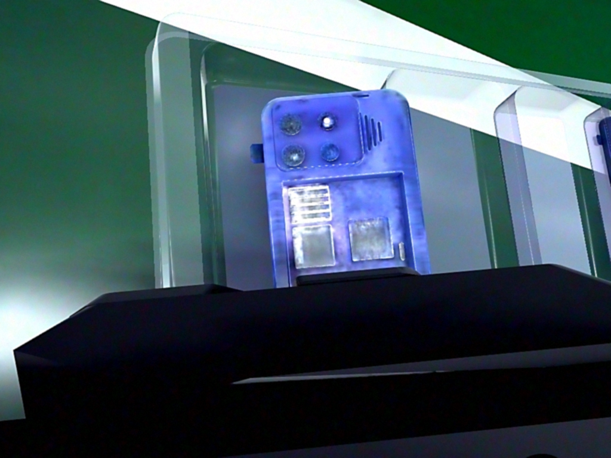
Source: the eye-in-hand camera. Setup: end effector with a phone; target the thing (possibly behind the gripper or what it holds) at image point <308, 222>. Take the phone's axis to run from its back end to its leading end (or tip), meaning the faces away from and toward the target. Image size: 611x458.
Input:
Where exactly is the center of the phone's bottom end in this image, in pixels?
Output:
(340, 270)

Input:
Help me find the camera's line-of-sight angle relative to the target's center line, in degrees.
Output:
24 degrees

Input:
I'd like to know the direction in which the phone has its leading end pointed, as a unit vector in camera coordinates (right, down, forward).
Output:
[0.00, 0.13, 0.99]

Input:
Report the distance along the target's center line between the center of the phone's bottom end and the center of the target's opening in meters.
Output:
0.0187 m

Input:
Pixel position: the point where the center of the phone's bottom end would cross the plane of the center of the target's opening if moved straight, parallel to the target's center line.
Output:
(320, 271)

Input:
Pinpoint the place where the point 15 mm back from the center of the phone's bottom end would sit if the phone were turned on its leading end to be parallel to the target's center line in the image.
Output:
(360, 268)

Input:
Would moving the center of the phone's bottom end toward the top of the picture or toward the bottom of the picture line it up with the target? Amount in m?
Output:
up, 0.0216 m

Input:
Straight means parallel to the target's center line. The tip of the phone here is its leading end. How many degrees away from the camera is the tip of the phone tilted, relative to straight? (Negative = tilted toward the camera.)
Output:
21°

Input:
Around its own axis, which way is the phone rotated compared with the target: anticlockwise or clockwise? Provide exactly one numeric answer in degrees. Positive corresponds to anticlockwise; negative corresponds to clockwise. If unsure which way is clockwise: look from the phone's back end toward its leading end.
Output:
-1
